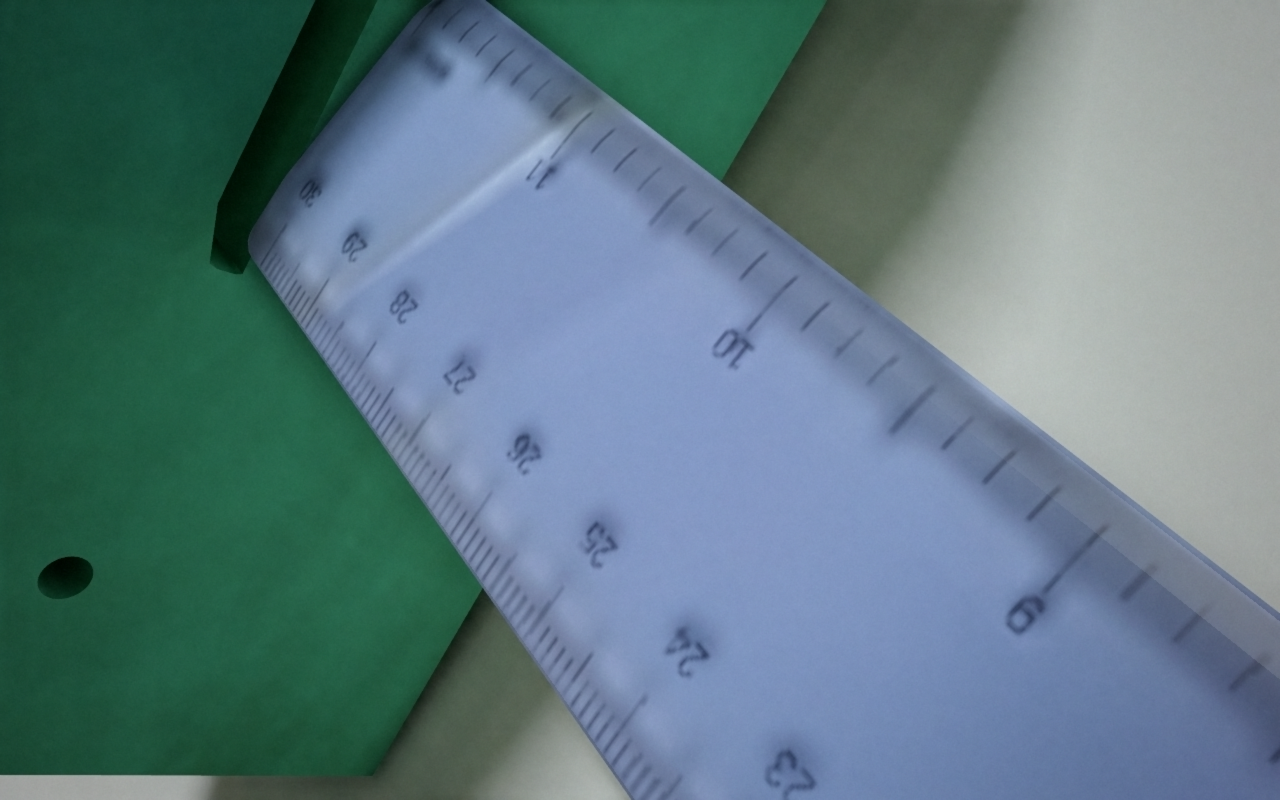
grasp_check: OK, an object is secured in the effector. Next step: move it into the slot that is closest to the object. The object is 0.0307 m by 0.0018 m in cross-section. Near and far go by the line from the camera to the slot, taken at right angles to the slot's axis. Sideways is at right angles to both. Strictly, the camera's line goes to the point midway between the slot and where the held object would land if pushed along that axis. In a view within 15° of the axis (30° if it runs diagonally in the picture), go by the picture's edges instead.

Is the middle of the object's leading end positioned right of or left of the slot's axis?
right
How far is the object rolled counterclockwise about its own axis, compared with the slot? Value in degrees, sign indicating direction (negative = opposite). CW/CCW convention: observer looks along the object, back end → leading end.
-12
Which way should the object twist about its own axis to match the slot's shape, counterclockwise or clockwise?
counterclockwise
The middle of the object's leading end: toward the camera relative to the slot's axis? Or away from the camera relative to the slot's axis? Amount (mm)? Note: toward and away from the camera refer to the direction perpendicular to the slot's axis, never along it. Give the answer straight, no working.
away, 2.5 mm
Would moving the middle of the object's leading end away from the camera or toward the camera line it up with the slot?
toward
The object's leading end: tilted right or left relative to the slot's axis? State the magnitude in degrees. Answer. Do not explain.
right, 1 deg
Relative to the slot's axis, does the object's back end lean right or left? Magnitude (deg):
left, 1 deg
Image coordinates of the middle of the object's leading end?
(342, 113)
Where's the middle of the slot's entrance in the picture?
(295, 105)
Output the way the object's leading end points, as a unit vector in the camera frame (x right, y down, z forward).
[-0.51, -0.53, 0.67]
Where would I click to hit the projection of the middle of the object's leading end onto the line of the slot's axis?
(304, 114)
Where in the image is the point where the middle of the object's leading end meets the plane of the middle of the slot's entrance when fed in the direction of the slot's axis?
(333, 103)
